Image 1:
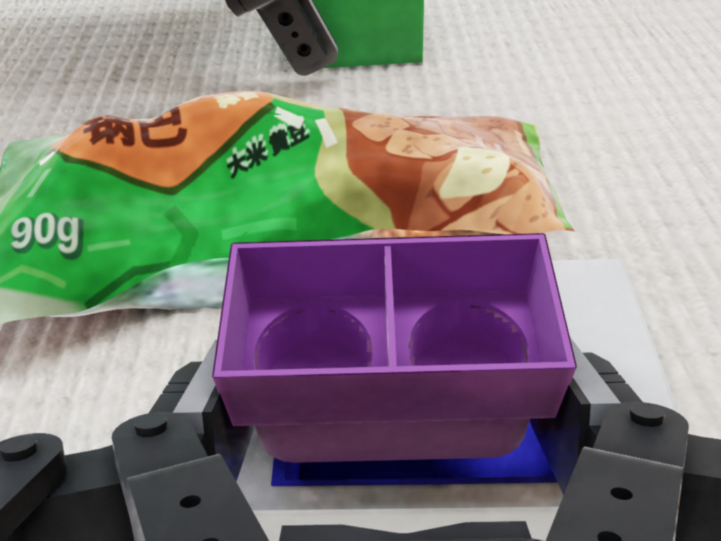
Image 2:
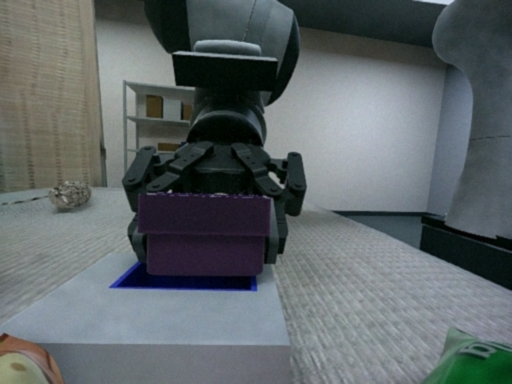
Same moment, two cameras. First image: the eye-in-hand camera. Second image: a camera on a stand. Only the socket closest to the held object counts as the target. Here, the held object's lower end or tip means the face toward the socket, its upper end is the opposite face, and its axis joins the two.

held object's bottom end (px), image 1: [390, 402]
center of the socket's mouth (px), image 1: [427, 413]
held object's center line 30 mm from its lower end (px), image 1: [390, 328]
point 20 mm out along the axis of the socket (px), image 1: [429, 360]
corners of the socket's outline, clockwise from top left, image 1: [295, 359], [553, 354], [582, 476], [283, 480]
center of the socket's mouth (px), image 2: [192, 272]
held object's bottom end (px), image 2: [208, 266]
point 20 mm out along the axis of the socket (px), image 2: [193, 237]
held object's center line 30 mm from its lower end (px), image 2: [209, 211]
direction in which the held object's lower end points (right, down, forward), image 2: [-0.03, 1.00, 0.02]
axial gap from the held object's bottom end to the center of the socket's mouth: 4.1 mm
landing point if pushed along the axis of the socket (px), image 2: [207, 273]
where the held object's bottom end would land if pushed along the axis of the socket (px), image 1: [390, 412]
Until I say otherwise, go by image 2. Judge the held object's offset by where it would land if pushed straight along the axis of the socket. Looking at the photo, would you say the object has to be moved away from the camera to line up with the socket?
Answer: Yes
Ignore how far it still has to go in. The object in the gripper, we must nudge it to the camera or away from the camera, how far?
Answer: Away from the camera, 2.0 mm.
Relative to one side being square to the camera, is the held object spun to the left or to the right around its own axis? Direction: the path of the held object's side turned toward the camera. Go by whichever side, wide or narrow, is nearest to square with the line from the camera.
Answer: left
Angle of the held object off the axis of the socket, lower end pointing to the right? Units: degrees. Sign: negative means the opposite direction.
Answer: 0
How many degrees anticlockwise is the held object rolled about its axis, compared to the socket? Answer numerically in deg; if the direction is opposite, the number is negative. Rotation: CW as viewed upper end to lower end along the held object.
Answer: 1
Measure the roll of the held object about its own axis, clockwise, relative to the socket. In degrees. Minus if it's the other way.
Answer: -1
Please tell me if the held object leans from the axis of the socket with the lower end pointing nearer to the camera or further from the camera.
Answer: nearer
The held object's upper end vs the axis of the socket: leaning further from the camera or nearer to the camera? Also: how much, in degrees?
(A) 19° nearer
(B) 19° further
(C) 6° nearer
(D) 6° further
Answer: D
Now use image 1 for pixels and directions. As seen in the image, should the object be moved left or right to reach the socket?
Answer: Right
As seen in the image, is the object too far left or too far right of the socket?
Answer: Too far left
